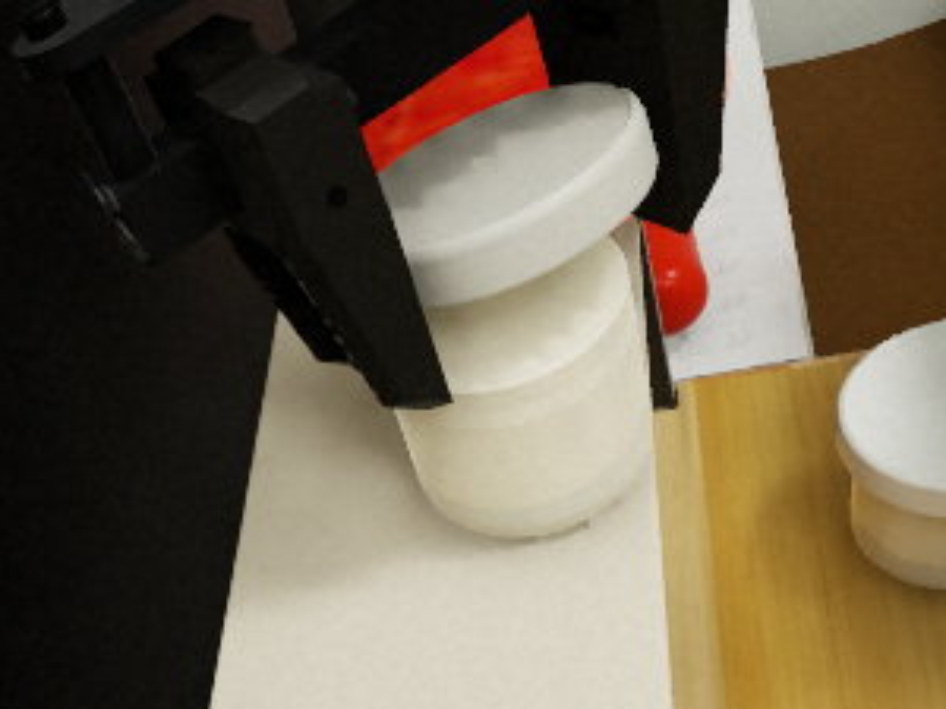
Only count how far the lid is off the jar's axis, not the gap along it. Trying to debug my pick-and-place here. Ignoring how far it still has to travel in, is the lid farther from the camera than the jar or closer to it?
Farther
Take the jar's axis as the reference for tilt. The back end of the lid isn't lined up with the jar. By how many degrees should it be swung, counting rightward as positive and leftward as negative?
+6°
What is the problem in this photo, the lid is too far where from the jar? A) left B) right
B
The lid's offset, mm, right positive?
3.6 mm
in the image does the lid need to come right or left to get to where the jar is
left
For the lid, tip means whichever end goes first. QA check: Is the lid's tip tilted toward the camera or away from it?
The tip is tilted 13° toward the camera.
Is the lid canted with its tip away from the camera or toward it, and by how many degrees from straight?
Tip toward the camera, 13°
